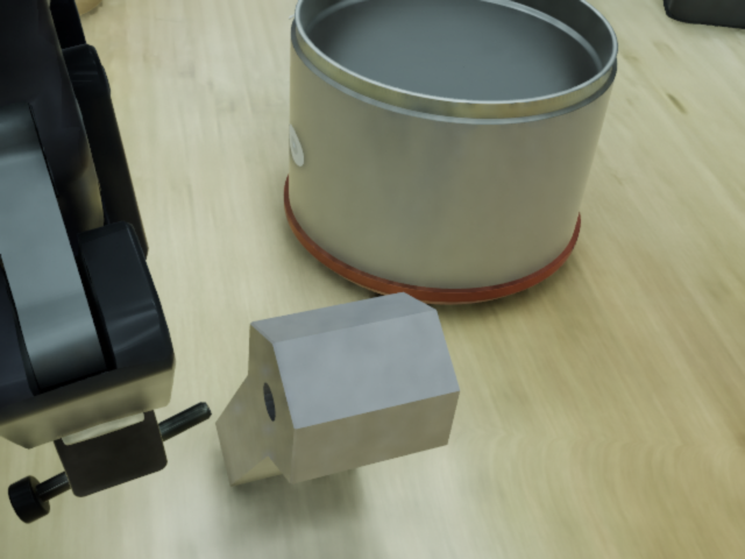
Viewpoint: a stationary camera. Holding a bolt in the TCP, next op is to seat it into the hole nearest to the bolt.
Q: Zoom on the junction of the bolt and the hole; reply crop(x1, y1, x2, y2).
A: crop(150, 310, 320, 480)
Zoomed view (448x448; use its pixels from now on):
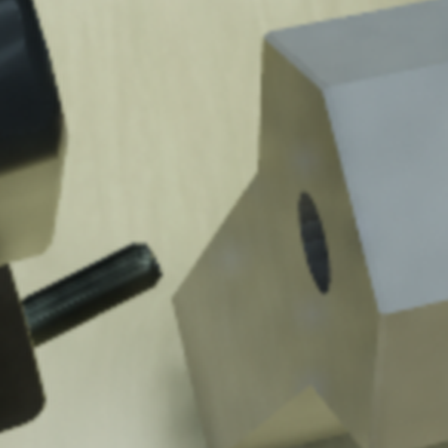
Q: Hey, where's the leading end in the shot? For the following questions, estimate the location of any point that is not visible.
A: [154, 259]
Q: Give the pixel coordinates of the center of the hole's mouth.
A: [314, 242]
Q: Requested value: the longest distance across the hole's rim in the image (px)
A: 104 px
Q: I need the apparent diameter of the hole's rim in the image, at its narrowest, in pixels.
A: 23 px
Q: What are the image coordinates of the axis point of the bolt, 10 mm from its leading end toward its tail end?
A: [48, 313]
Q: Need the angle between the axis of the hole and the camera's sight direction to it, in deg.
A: 77.1°
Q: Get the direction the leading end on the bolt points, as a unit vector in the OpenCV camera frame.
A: [0.89, -0.45, 0.08]
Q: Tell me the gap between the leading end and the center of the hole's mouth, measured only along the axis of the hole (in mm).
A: 14.6 mm
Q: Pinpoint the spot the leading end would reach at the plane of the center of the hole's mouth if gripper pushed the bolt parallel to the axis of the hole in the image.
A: [317, 223]
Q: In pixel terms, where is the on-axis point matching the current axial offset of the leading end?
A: [152, 278]
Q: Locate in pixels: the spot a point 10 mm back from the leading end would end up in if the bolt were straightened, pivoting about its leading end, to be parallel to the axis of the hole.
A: [39, 285]
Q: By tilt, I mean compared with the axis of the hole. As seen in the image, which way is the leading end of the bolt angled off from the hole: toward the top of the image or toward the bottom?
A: top
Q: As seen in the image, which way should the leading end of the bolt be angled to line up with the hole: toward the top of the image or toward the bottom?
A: bottom
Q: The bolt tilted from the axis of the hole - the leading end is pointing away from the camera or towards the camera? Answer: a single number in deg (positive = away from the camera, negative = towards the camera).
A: -16.1
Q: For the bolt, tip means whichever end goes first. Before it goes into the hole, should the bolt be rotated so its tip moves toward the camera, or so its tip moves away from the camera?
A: It should be rotated so its tip moves away from the camera.
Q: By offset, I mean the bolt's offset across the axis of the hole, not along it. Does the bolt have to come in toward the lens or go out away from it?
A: out
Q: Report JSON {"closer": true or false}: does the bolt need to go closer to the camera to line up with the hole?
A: {"closer": false}
